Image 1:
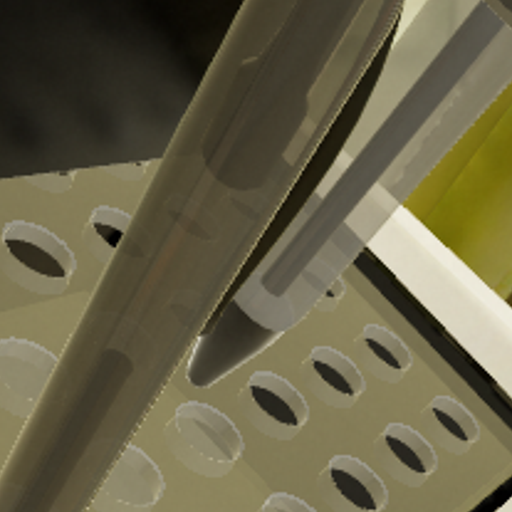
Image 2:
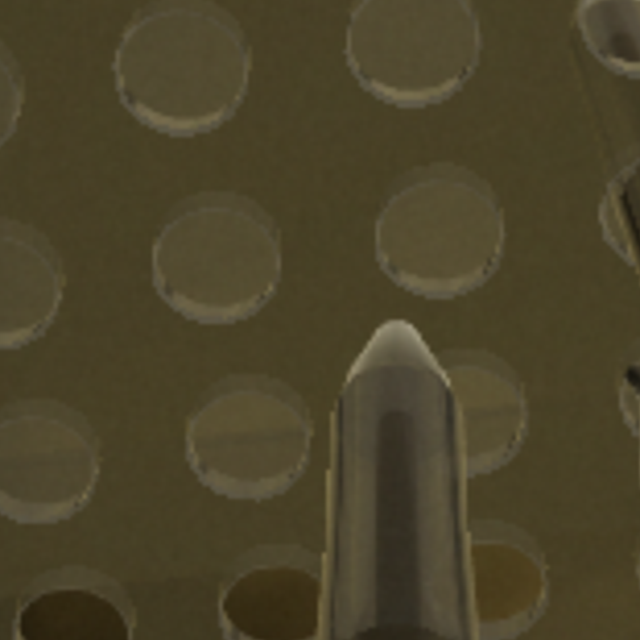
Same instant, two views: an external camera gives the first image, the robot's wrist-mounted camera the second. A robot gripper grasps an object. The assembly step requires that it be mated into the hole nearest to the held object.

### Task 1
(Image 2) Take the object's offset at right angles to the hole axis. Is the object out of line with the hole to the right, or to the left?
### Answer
left

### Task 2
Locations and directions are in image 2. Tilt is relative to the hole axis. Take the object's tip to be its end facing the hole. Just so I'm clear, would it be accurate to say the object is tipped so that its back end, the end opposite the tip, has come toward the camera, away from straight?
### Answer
Yes

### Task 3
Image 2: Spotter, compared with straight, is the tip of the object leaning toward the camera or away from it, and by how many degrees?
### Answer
Away from the camera, 6°
